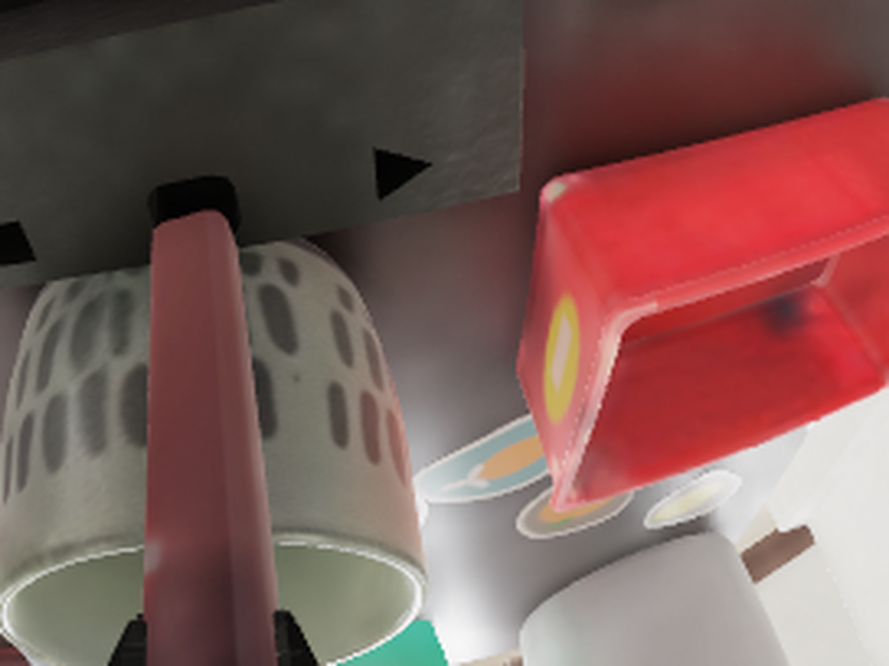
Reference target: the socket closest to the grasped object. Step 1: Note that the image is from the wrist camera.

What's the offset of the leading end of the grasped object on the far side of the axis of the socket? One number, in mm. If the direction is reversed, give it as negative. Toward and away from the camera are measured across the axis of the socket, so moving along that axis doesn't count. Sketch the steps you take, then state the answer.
Leading end at (194, 244), socket at (194, 211)
Gap along the axis ≈ 2.3 mm
Pushed straight in, it lands at (194, 236)
Its miss has a component of 25.5 px to the far side
Scale that way ≈ 3.58 px/mm
Offset = 25.5 / 3.58 = 7.1 mm
=> 7.1
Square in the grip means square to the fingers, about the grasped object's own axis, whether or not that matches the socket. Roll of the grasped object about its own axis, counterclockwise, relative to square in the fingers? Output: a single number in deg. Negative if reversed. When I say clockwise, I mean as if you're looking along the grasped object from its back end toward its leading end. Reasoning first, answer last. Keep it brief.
Across its leading end, its midline runs from (158, 254) to (231, 233)
Square in the fingers, that would run from (156, 247) to (233, 240)
So it's rolled about 13° counterclockwise
=> 13
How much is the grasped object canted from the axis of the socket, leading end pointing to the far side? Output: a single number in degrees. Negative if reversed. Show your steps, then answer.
Leading end at (194, 244)
50 mm back along its center line: (203, 417)
If it were straight, that would be at (206, 437)
The difference has a component of 18.7 px to the near side
At about 3.4 px/mm, that's 18.7 / 3.4 = 5.5 mm
Its back end leans asin(5.5 / 50) = 6° that way, so its leading end points to the far side
=> 6
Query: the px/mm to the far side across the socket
3.7
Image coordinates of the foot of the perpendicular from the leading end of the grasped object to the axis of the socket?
(195, 218)
